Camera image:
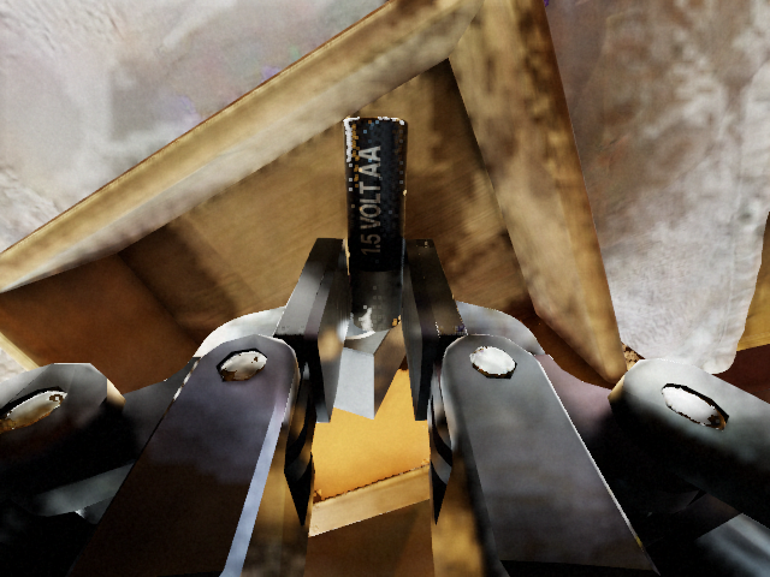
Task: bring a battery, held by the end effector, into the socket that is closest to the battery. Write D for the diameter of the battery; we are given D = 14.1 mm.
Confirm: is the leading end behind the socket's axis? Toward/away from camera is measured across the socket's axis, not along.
no
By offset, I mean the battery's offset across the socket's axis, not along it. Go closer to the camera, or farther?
Farther.
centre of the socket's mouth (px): (351, 321)
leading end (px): (376, 322)
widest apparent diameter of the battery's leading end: 48 px
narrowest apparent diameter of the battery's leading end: 25 px
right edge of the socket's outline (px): (376, 321)
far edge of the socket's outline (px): (352, 309)
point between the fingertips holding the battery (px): (376, 273)
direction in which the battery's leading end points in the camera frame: [-0.01, 0.91, 0.42]
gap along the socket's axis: 2.4 mm
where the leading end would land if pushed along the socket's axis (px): (376, 329)
